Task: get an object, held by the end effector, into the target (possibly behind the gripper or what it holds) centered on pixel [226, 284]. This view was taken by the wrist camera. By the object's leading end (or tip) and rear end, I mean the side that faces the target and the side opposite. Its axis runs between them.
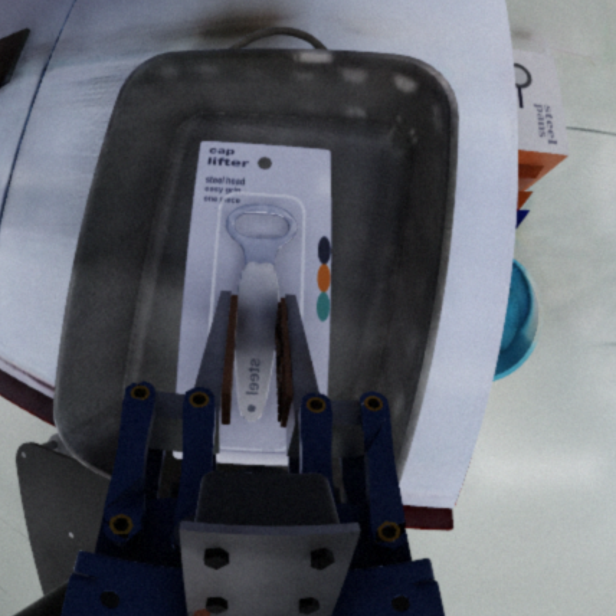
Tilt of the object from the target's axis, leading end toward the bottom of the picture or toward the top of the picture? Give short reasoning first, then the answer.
Leading end at (257, 297)
10 mm back along its center line: (258, 294)
If it were straight, that would be at (250, 297)
The difference has a component of 2.9 px toward the top of the picture
At about 2.22 px/mm, that's 2.9 / 2.22 = 1.3 mm
Its rear end leans asin(1.3 / 10) = 7° that way, so its leading end points toward the bottom of the picture
Answer: Down

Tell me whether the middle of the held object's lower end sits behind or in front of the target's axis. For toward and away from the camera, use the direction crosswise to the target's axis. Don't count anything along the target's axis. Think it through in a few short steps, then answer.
Leading end at (257, 297), target at (226, 284)
Gap along the axis ≈ 31.2 mm
Pushed straight in, it lands at (273, 297)
Its miss has a component of 47.7 px toward the viewer
Scale that way ≈ 1.71 px/mm
Offset = 47.7 / 1.71 = 27.9 mm
Answer: In front

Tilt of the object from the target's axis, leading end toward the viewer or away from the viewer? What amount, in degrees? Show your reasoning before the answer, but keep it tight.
Leading end at (257, 297)
10 mm back along its center line: (258, 294)
If it were straight, that would be at (250, 297)
The difference has a component of 6.6 px toward the viewer
At about 2.14 px/mm, that's 6.6 / 2.14 = 3.1 mm
Its rear end leans asin(3.1 / 10) = 18° that way, so its leading end points away from the viewer
Answer: Away, 18°
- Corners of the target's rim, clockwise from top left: (134, 58), (451, 65), (363, 559), (54, 443)
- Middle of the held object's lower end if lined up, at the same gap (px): (204, 282)
